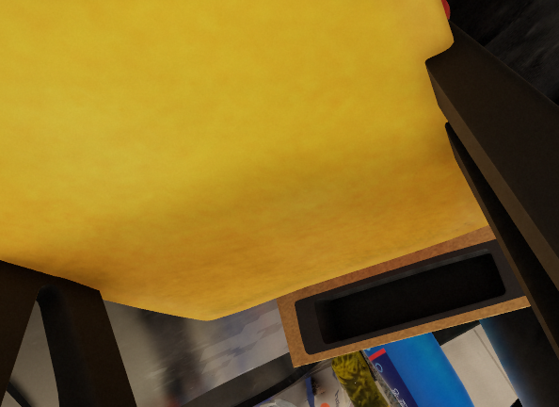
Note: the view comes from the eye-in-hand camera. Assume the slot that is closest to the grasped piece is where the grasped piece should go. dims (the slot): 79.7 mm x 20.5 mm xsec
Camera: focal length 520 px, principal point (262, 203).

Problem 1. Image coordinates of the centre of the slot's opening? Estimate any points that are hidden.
(401, 298)
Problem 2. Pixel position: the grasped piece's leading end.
(332, 242)
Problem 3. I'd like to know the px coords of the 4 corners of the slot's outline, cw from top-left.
(311, 300), (488, 246), (508, 295), (324, 345)
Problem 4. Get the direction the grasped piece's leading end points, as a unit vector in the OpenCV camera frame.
[0.48, 0.32, 0.82]
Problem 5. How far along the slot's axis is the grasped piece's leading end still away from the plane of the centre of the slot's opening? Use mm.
Hard to tell from nearly end-on: probably 96 to 121 mm. A side view would settle it.
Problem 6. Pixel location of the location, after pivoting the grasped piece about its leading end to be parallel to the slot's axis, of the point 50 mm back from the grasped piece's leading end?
(234, 210)
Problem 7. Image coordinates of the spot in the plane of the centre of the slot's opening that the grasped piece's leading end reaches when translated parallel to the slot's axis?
(412, 267)
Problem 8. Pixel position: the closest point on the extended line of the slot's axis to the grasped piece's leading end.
(315, 294)
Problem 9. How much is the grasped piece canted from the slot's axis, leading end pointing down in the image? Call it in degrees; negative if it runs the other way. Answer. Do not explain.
9.5
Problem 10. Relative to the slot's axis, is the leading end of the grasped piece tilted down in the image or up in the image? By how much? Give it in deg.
Down, 9.5°
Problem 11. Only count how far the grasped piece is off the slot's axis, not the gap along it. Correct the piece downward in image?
Yes
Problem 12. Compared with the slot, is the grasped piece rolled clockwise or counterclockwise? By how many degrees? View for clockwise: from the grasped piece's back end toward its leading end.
Counterclockwise, 1.2°
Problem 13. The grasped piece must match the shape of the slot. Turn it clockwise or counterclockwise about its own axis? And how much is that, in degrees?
Clockwise, 1.2°
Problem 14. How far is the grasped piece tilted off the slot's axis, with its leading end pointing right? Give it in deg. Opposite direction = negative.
2.5
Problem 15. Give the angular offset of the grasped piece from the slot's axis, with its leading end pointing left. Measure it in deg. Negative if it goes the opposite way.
-2.5
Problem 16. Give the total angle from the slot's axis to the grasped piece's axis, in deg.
9.8°
